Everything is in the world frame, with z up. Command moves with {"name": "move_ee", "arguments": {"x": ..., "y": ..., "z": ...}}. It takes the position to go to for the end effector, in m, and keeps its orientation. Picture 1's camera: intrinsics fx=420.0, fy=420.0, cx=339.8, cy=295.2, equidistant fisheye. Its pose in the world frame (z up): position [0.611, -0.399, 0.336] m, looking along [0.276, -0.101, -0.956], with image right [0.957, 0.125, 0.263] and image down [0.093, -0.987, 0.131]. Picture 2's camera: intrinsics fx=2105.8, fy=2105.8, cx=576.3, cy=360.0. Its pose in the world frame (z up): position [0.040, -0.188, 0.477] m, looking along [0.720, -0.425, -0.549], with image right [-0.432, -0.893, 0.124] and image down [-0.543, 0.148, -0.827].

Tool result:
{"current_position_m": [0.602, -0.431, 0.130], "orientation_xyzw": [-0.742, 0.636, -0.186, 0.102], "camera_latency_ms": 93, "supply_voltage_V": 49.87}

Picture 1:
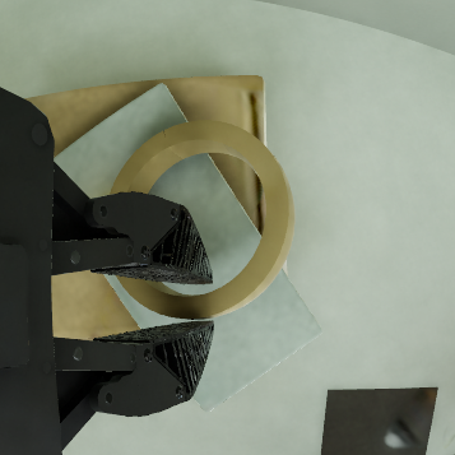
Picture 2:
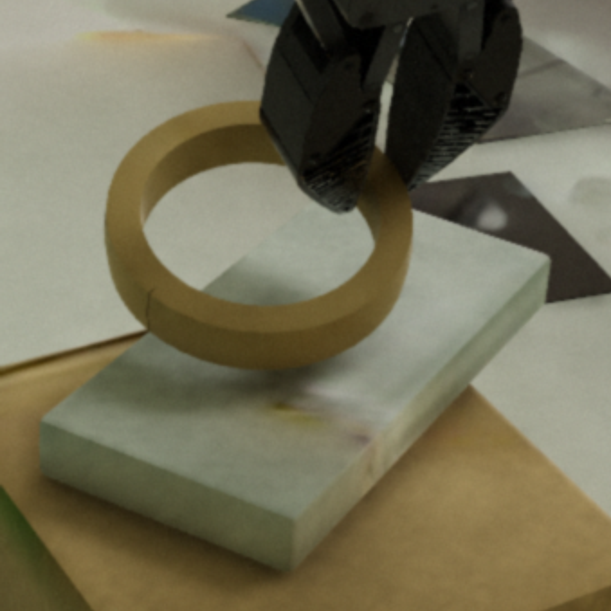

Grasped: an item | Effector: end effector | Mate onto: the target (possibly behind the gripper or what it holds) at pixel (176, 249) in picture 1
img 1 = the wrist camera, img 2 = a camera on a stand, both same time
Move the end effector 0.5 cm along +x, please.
{"name": "move_ee", "arguments": {"x": 0.607, "y": -0.431, "z": 0.130}}
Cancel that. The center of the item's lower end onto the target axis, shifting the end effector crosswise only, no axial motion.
{"name": "move_ee", "arguments": {"x": 0.587, "y": -0.447, "z": 0.130}}
